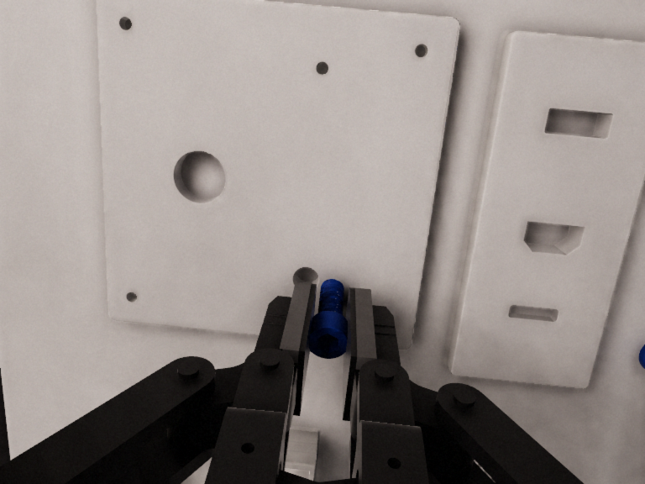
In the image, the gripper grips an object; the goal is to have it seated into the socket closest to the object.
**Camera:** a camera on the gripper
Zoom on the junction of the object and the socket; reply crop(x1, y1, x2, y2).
crop(290, 240, 410, 360)
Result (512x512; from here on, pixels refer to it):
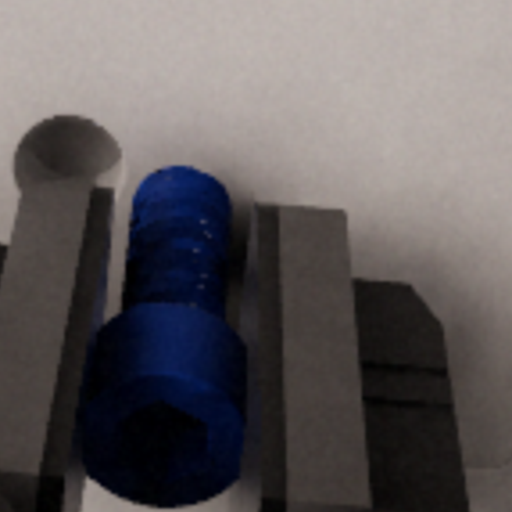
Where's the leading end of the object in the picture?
(182, 202)
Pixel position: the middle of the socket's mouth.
(69, 169)
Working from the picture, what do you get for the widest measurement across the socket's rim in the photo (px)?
109
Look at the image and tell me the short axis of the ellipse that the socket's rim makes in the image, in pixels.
102
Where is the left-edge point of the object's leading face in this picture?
(132, 195)
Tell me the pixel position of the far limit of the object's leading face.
(175, 242)
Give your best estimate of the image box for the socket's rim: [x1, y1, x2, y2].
[14, 117, 123, 219]
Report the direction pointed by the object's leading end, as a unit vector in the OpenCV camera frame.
[0.07, -0.52, 0.85]
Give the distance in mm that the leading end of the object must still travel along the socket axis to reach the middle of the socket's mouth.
1.5 mm
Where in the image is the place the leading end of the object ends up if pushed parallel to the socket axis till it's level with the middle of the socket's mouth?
(182, 196)
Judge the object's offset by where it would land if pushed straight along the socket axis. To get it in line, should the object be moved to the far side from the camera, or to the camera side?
To the camera side, 0.8 mm.
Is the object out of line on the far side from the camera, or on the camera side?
On the far side from the camera, 0.8 mm.
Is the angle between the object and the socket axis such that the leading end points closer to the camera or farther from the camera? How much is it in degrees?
14° closer
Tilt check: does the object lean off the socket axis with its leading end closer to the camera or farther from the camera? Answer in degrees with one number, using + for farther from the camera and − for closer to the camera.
-14
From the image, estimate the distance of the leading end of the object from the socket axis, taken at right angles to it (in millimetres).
9.5
